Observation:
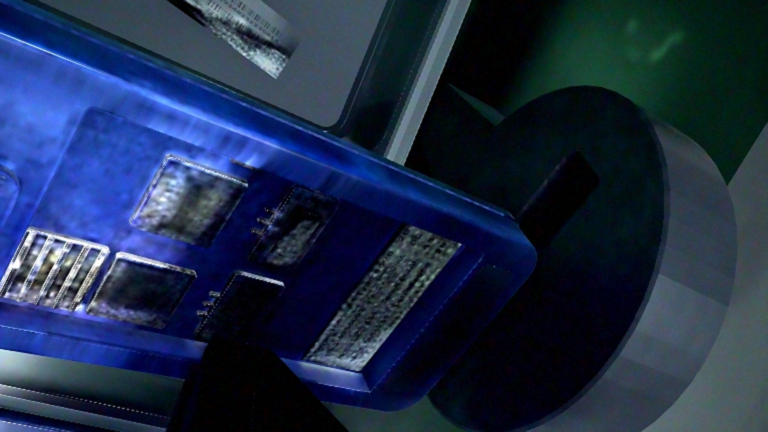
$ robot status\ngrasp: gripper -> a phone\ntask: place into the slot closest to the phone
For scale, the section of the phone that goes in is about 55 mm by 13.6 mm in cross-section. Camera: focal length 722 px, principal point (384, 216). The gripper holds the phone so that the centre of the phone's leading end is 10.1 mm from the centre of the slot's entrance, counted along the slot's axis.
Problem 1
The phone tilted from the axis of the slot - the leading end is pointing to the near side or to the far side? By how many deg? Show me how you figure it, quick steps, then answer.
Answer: Leading end at (465, 320)
50 mm back along its center line: (285, 269)
If it were straight, that would be at (275, 249)
The difference has a component of 14.2 px to the near side
At about 1.77 px/mm, that's 14.2 / 1.77 = 8.0 mm
Its tail end leans asin(8.0 / 50) = 9° that way, so its leading end points to the far side
Answer: Far side, 9 deg
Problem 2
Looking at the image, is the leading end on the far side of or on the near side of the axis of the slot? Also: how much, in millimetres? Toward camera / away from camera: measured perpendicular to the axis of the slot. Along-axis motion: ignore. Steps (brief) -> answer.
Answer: Leading end at (465, 320), slot at (513, 250)
Gap along the axis ≈ 10.1 mm
Pushed straight in, it lands at (498, 332)
Its miss has a component of 16.1 px to the near side
Scale that way ≈ 2.53 px/mm
Offset = 16.1 / 2.53 = 6.4 mm
Answer: Near side, 6.4 mm
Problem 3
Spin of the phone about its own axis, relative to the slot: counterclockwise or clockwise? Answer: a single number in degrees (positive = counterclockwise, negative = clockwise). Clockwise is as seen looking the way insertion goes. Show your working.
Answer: Across its leading end, its midline runs from (408, 387) to (529, 245)
Matched to the slot, that would run from (407, 386) to (530, 246)
So it's rolled about 1° counterclockwise
Answer: +1
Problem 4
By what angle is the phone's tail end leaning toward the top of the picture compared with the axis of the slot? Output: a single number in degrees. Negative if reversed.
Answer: -3
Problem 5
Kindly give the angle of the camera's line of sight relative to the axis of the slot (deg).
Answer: 53 deg
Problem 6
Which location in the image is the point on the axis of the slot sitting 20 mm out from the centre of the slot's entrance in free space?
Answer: (450, 223)
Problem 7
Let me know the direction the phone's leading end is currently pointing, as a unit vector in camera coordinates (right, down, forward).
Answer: [0.76, 0.28, 0.58]
